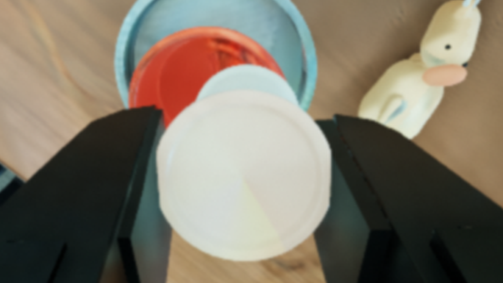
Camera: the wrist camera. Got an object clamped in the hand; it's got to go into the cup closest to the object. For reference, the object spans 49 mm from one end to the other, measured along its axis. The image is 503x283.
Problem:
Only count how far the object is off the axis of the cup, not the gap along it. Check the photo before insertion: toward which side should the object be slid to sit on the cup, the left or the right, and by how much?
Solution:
The left, 11 mm
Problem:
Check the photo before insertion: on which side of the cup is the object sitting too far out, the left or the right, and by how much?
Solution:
The right, 11 mm
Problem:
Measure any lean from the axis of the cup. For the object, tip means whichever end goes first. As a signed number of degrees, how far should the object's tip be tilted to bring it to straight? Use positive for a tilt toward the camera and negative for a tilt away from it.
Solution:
+10°
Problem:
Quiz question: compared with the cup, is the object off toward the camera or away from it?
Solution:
Toward it
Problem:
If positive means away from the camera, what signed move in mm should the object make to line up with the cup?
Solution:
+2 mm
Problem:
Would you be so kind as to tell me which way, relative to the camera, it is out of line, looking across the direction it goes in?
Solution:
Toward the camera
